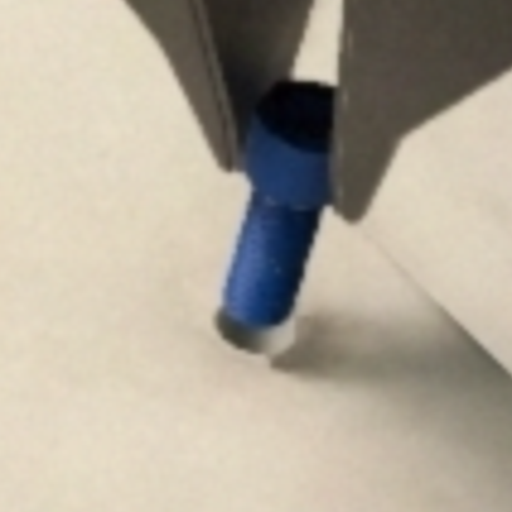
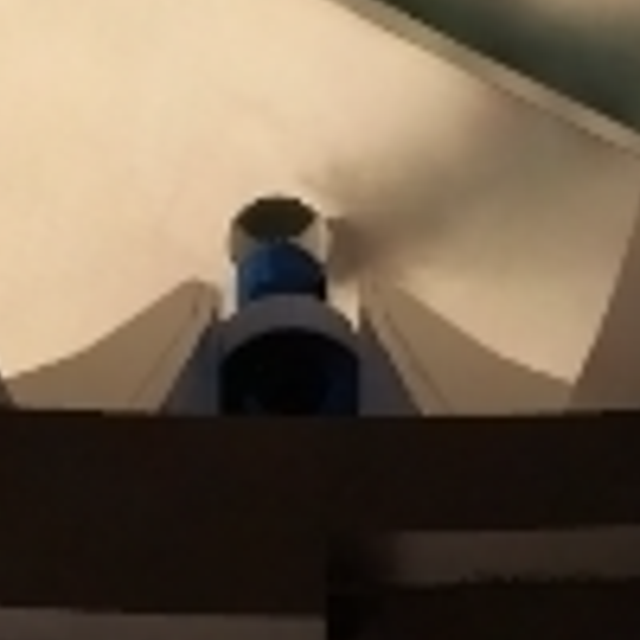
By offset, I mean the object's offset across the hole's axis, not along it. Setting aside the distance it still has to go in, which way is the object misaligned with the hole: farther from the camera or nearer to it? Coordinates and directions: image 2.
Farther

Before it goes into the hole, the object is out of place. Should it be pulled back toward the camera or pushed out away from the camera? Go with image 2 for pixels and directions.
Pulled back
